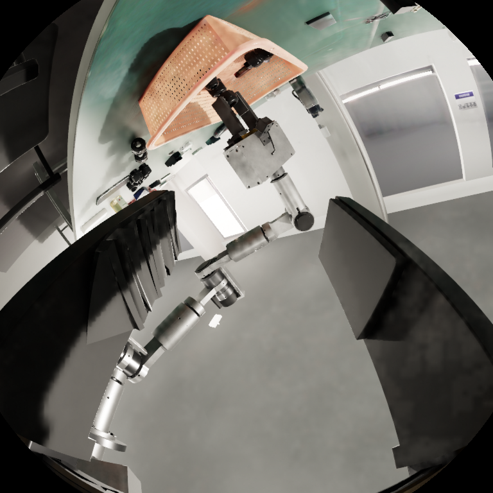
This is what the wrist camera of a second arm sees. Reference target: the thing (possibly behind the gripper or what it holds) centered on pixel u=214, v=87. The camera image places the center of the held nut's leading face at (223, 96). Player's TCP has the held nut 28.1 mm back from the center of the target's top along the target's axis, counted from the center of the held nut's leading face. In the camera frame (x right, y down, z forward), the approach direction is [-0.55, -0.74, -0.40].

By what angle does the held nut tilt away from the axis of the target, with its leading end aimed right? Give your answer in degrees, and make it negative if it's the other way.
-7
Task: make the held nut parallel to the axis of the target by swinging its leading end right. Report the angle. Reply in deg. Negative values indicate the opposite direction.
7
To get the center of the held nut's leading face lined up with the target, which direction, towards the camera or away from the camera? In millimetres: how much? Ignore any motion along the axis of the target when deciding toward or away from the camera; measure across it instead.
Can't tell exactly from this view: somewhere between 21.0 mm towards and 7.0 mm away. I'd look again from closer, or from another side.
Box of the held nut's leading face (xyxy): [215, 89, 230, 103]
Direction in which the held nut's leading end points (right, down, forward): [-0.64, -0.72, -0.27]
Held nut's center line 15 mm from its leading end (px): (228, 101)
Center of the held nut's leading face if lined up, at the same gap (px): (222, 97)
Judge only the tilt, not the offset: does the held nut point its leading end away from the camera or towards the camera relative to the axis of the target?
Away
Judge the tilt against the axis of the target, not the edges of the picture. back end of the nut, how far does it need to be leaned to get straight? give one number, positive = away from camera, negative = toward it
+5°
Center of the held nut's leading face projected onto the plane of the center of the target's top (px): (215, 86)
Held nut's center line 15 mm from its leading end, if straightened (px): (227, 102)
